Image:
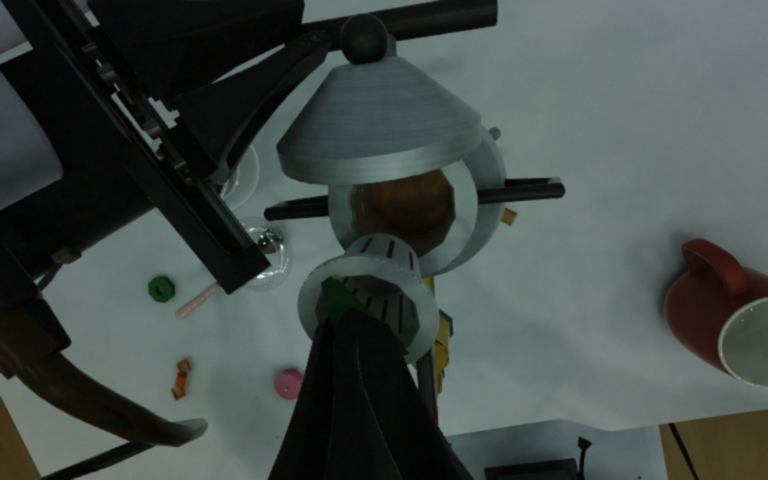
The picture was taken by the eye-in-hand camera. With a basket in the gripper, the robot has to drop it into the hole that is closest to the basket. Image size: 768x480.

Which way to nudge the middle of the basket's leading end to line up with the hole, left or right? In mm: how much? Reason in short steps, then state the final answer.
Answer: Leading end at (381, 265), hole at (400, 207)
Gap along the axis ≈ 4.8 mm
Pushed straight in, it lands at (383, 263)
Its miss has a component of 17.1 px left
Scale that way ≈ 2.16 px/mm
Offset = 17.1 / 2.16 = 7.9 mm
Answer: 7.9 mm right
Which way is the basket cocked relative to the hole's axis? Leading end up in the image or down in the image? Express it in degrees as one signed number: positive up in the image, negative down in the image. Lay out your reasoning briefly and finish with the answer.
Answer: Leading end at (381, 265)
30 mm back along its center line: (369, 307)
If it were straight, that would be at (368, 287)
The difference has a component of 20.6 px down in the image
At about 2.45 px/mm, that's 20.6 / 2.45 = 8.4 mm
Its tail end leans asin(8.4 / 30) = 16° that way, so its leading end points up in the image
Answer: +16
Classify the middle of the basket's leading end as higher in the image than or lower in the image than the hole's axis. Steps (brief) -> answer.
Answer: Leading end at (381, 265), hole at (400, 207)
Gap along the axis ≈ 4.8 mm
Pushed straight in, it lands at (383, 263)
Its miss has a component of 56.4 px down in the image
Scale that way ≈ 2.14 px/mm
Offset = 56.4 / 2.14 = 26.4 mm
Answer: Lower
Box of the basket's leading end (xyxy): [344, 232, 419, 296]
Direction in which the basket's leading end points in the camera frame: [0.15, -0.48, 0.86]
